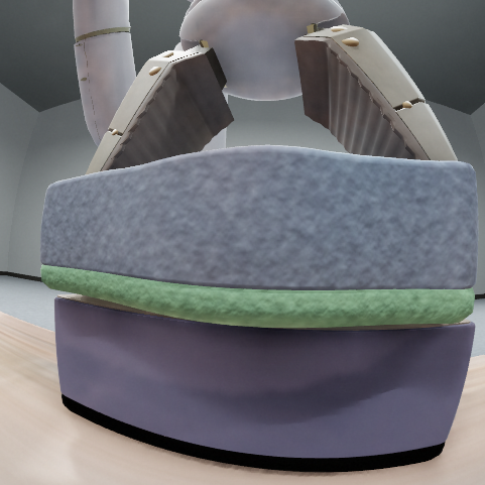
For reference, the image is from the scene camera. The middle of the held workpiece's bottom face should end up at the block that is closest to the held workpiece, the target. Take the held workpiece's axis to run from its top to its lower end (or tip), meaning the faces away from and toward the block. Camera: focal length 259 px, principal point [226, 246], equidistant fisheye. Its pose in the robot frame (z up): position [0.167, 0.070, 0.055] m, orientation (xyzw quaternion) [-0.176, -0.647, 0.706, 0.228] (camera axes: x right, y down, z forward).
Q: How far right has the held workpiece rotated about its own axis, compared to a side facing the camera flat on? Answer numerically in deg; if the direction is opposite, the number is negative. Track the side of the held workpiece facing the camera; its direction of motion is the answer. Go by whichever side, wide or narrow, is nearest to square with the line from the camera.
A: -14

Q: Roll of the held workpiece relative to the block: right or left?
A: left

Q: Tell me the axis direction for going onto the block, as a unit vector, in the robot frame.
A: [0.00, 0.00, -1.00]

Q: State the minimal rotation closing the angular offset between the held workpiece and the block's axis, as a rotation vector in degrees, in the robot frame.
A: [5, -4, 0]

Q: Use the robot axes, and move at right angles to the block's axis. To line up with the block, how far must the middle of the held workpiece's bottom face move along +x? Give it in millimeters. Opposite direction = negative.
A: -2.7

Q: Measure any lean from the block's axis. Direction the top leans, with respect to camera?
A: Toward the camera.

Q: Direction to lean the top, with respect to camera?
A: Away from the camera.

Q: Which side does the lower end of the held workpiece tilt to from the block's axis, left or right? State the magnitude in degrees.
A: 0°

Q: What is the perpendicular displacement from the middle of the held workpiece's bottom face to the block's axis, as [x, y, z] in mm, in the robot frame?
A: [-2.7, -0.8, 0.0]

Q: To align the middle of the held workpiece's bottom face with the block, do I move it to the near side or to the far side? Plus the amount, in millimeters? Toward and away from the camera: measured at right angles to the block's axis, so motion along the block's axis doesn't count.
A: Hard to tell from this view: somewhere between 6.0 mm to the near side and 4.0 mm to the far side. A closer look or another angle would help.

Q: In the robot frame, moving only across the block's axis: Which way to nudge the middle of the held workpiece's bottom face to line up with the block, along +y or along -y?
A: -y

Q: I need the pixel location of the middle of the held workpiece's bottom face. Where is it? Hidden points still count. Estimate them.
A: [251, 290]

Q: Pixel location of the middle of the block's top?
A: [255, 309]

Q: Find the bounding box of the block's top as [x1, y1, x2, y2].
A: [48, 289, 484, 321]

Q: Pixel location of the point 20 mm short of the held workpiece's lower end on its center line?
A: [253, 227]

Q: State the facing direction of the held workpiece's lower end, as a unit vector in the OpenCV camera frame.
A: [-0.03, 1.00, 0.01]

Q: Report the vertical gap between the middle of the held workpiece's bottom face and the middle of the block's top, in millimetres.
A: 6.2

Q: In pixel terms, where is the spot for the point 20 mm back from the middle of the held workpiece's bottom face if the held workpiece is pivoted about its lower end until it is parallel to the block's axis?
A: [254, 228]

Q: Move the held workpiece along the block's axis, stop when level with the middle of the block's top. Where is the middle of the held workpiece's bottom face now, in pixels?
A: [250, 309]
